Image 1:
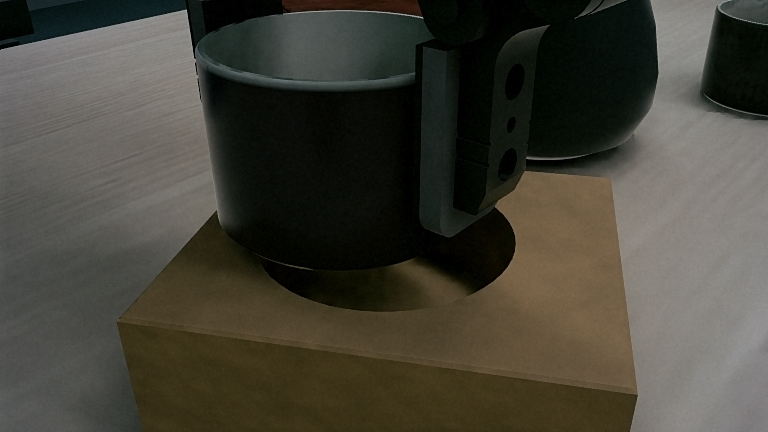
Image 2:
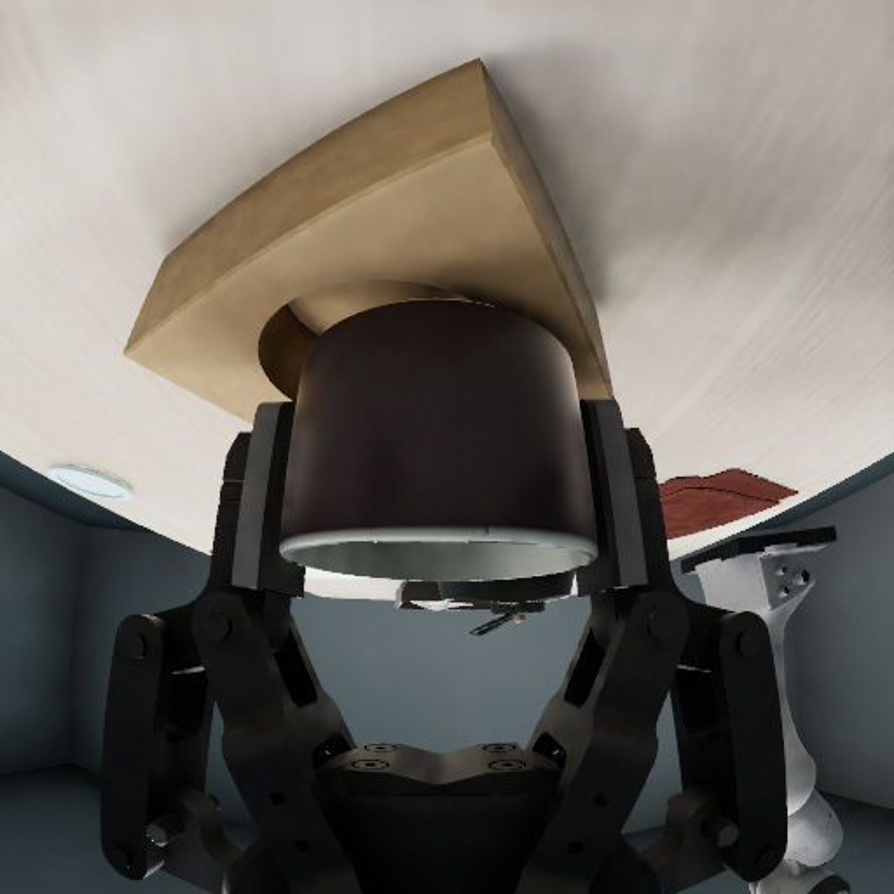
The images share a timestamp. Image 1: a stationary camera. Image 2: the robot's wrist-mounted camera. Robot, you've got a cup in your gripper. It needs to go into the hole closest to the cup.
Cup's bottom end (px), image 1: (343, 211)
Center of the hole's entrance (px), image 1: (385, 233)
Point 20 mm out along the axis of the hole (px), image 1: (384, 154)
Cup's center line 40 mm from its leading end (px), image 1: (339, 42)
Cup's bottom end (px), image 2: (437, 377)
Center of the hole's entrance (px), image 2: (388, 371)
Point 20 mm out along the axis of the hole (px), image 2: (382, 454)
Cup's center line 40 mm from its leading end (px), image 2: (436, 565)
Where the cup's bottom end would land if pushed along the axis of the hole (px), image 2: (438, 365)
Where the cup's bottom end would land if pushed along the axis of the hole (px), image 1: (343, 222)
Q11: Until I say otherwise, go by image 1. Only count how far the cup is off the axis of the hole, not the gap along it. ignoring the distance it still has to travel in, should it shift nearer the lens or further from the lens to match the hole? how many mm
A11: nearer the lens, 6 mm
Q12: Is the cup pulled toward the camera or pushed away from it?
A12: pushed
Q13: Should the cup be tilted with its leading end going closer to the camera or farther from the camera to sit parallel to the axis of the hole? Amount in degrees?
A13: Farther, 1°
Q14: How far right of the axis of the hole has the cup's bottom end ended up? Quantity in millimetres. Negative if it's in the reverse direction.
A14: -10
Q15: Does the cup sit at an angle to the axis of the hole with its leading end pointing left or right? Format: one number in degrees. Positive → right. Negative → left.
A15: -1
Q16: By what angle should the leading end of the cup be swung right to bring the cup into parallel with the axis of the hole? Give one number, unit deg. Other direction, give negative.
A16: +1
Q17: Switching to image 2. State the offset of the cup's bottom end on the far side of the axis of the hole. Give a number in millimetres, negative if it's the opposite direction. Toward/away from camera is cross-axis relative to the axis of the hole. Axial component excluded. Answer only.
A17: -3
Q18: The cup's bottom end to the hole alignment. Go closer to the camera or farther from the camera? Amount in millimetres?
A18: Farther, 3 mm
